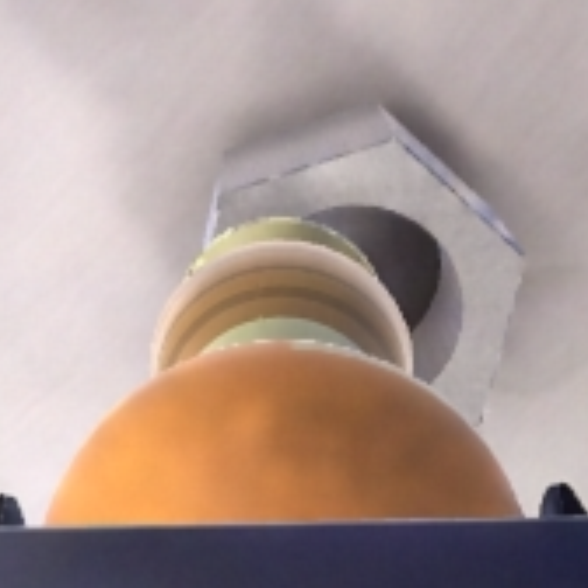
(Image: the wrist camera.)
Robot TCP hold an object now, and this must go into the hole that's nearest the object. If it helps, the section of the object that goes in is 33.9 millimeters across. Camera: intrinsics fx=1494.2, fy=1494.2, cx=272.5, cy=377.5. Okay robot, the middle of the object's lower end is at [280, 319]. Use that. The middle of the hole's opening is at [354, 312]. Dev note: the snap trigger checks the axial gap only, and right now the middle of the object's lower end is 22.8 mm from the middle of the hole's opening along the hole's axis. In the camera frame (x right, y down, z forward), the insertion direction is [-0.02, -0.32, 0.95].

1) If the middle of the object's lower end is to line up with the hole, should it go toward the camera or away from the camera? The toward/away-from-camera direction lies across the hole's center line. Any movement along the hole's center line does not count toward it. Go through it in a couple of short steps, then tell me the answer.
Leading end at [280, 319], hole at [354, 312]
Gap along the axis ≈ 22.8 mm
Pushed straight in, it lands at [277, 279]
Its miss has a component of 45.9 px toward the camera
Scale that way ≈ 6.12 px/mm
Offset = 45.9 / 6.12 = 7.5 mm
Final answer: Away

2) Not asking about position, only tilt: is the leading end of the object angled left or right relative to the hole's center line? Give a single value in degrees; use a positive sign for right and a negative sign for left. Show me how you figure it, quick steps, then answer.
Leading end at [280, 319]
50 mm back along its center line: [282, 451]
If it were straight, that would be at [290, 445]
The difference has a component of 9.0 px left
At about 9.02 px/mm, that's 9.0 / 9.02 = 1.0 mm
Its rear end leans asin(1.0 / 50) = 1° that way, so its leading end points right
Final answer: 1

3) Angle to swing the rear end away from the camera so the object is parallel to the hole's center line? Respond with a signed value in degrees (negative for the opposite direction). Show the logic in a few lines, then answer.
If it were straight, the object would be seen about 16° from end-on
It's seen about 17° from end-on
Its rear end leans 17 - 16 = 1° away from the camera, so its leading end points toward the camera
Final answer: -1
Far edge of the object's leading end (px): [297, 416]
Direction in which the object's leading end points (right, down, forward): [0.00, -0.33, 0.94]
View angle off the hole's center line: 16 deg
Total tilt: 1 deg
